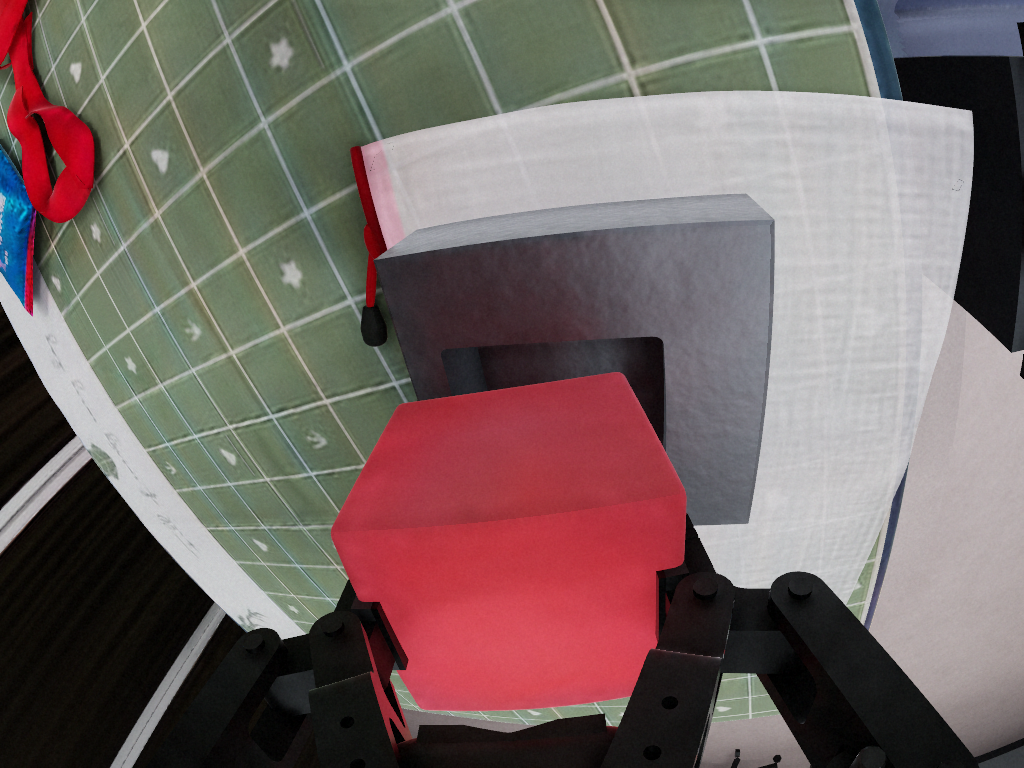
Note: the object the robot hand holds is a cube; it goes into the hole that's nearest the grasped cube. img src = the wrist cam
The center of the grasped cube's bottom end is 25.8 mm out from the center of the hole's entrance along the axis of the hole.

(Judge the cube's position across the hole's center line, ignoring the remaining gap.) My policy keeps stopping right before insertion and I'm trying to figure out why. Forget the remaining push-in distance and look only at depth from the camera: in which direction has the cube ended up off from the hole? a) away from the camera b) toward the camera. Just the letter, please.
a
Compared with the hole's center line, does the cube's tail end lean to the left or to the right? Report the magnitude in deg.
10 degrees right
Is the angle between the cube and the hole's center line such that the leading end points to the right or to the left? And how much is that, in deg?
10 degrees left
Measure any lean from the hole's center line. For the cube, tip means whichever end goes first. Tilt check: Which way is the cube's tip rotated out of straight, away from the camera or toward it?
The tip is rotated 13° away from the camera.
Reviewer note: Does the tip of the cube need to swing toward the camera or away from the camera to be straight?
The tip needs to swing 13° toward the camera.
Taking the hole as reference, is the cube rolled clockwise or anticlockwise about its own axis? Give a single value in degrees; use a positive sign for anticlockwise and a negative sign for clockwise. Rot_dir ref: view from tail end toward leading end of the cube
0
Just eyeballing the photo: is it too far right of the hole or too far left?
It's too far left.
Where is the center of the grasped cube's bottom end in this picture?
[524, 480]
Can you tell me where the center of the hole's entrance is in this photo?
[560, 433]
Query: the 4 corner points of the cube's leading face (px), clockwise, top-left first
[396, 402], [622, 369], [633, 542], [445, 565]
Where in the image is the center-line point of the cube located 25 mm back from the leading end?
[524, 526]
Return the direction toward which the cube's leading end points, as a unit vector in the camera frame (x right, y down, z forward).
[0.02, -0.38, 0.93]
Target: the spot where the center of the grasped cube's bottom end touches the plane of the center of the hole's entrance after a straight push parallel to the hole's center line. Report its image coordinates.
[538, 433]
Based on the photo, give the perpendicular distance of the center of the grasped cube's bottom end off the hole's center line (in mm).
8.6
